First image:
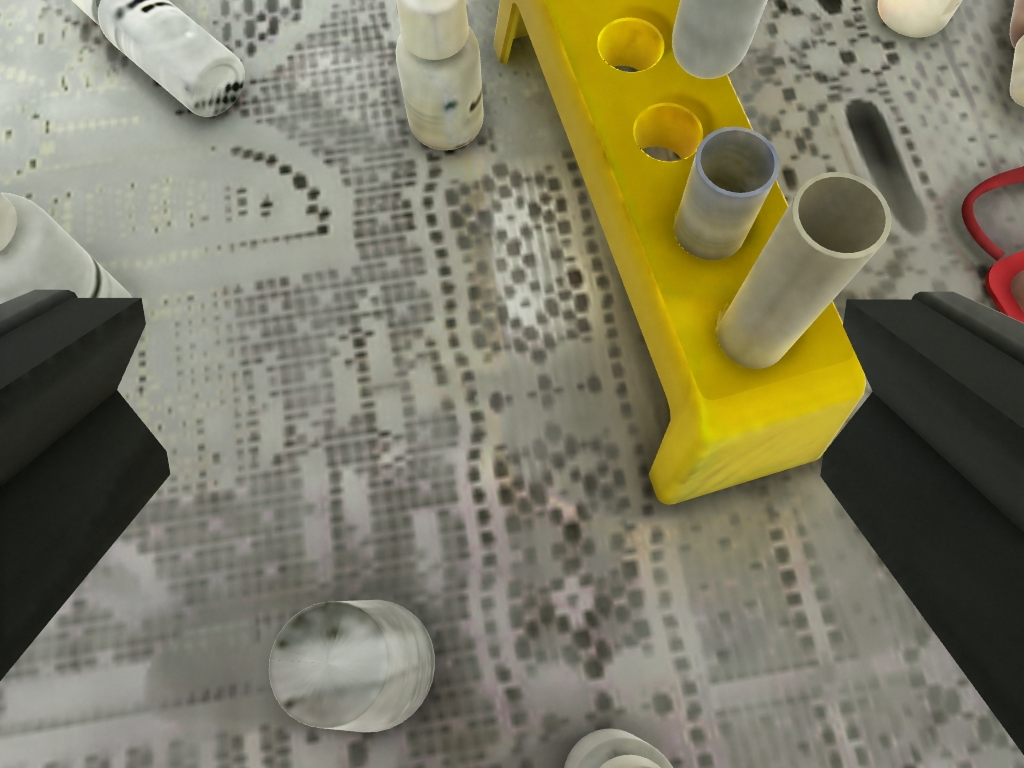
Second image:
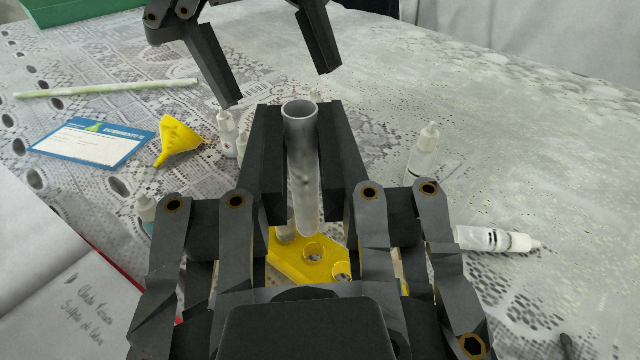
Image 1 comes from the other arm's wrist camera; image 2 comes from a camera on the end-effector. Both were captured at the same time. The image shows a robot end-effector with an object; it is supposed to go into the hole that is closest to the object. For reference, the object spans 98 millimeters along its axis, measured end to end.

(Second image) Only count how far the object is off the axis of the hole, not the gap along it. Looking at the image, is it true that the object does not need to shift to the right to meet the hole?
No
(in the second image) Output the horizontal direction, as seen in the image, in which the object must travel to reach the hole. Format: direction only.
right
